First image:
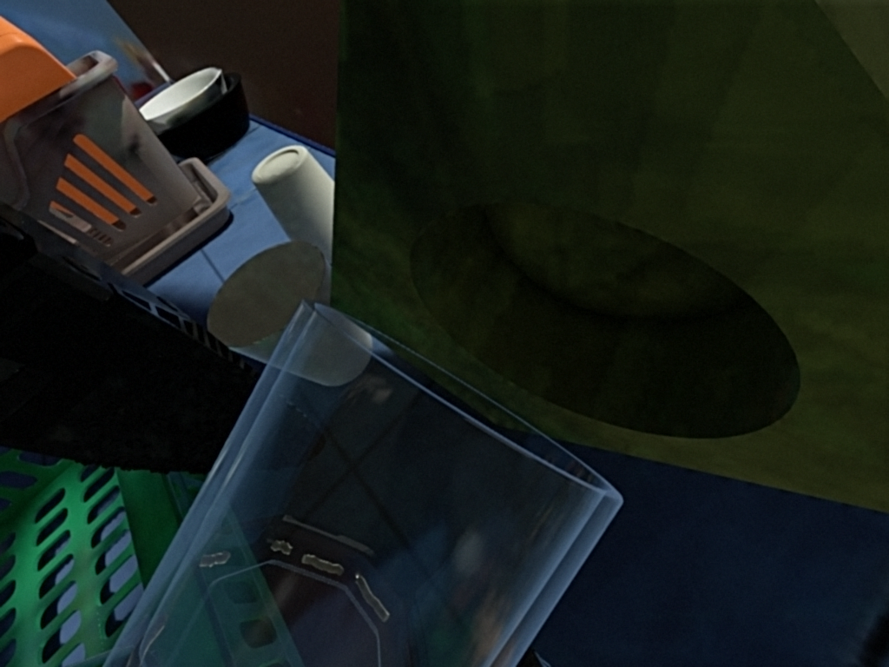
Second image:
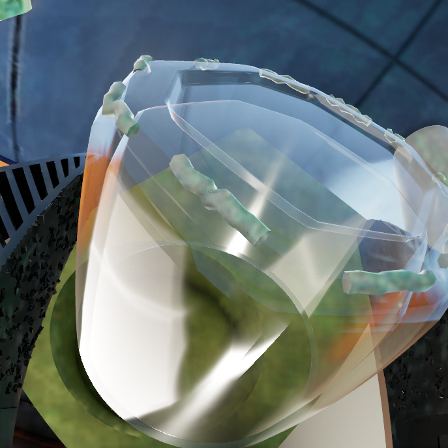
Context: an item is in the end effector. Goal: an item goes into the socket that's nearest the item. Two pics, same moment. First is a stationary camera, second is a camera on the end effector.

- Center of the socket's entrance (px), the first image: (550, 346)
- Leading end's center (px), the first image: (456, 385)
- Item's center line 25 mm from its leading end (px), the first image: (397, 482)
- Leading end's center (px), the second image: (205, 330)
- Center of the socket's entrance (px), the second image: (156, 334)
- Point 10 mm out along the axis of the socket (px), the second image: (156, 328)
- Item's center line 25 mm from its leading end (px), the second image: (232, 286)
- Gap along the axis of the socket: 18.0 mm
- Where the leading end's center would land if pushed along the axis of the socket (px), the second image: (198, 340)
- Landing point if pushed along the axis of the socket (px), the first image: (493, 324)

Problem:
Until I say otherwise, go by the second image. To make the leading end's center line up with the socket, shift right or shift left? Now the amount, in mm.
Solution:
14.6 mm left

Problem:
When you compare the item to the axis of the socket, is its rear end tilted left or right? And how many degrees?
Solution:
6 degrees right

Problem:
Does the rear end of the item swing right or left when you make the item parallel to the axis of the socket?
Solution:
Left

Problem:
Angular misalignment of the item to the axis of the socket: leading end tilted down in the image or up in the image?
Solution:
Down

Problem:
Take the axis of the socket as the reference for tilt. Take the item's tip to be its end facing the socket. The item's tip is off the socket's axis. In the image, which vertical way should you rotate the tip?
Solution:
Up
